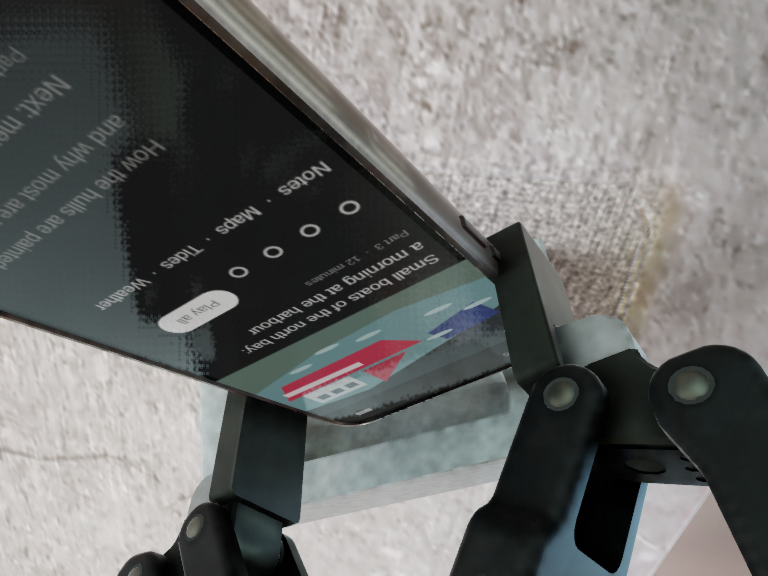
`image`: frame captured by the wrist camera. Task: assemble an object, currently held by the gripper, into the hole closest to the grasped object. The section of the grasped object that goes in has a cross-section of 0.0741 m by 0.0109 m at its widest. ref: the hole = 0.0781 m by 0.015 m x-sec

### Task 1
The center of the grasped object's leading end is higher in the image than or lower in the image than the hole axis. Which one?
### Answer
higher

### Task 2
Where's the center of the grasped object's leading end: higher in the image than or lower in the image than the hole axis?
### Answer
higher

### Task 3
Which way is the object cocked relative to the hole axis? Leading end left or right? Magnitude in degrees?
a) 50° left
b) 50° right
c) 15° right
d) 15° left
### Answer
c

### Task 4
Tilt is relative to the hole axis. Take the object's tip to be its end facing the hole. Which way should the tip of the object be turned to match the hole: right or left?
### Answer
Left

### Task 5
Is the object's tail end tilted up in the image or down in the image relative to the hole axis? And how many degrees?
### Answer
up, 1°

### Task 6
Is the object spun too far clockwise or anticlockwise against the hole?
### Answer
anticlockwise

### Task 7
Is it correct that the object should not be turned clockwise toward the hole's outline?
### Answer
No

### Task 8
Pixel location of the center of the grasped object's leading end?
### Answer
[450, 377]

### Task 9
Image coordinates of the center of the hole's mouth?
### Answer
[381, 417]

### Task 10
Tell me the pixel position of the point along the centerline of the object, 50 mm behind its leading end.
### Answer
[344, 318]

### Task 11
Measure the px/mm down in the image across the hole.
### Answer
3.3

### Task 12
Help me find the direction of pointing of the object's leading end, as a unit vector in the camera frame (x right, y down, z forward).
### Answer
[0.56, 0.37, 0.74]

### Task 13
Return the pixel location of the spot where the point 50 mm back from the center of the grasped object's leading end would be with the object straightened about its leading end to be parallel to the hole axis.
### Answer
[397, 313]

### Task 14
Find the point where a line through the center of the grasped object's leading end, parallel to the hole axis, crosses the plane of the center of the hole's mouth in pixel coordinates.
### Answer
[456, 384]
